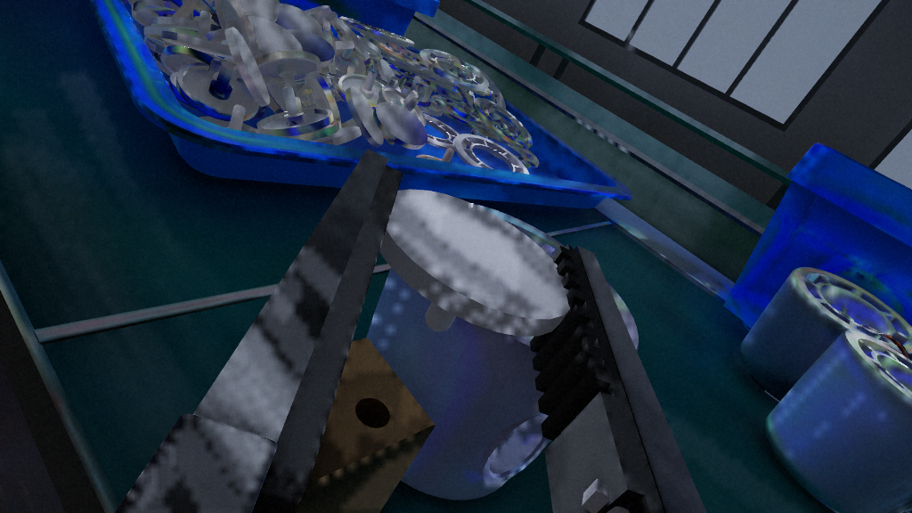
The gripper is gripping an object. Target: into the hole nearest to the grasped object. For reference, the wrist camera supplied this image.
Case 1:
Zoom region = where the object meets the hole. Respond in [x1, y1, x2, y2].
[300, 190, 570, 460]
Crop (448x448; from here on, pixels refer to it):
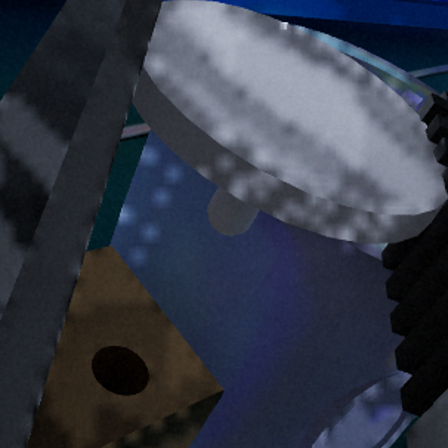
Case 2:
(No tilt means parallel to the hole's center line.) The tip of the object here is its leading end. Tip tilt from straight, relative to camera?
1.8° toward the camera.
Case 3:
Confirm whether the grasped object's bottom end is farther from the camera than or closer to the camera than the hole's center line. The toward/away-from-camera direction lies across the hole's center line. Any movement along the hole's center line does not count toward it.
Farther
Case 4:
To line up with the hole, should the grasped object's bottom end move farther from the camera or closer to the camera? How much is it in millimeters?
Closer, 3.0 mm
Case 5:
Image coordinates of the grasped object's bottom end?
(224, 224)
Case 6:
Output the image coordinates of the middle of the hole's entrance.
(120, 370)
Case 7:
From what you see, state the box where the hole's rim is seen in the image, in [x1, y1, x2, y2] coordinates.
[91, 345, 149, 395]
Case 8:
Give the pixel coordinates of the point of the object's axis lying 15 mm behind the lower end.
(292, 104)
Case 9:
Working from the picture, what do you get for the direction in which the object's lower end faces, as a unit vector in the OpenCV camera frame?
[-0.44, 0.80, 0.42]
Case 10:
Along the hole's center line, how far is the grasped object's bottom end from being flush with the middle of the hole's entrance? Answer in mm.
20.9 mm
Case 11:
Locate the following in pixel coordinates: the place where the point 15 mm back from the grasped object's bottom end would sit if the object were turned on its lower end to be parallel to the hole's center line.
(290, 106)
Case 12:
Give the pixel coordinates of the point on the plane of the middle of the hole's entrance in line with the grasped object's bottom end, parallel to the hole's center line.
(147, 361)
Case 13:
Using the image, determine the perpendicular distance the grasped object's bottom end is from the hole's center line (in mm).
3.6 mm
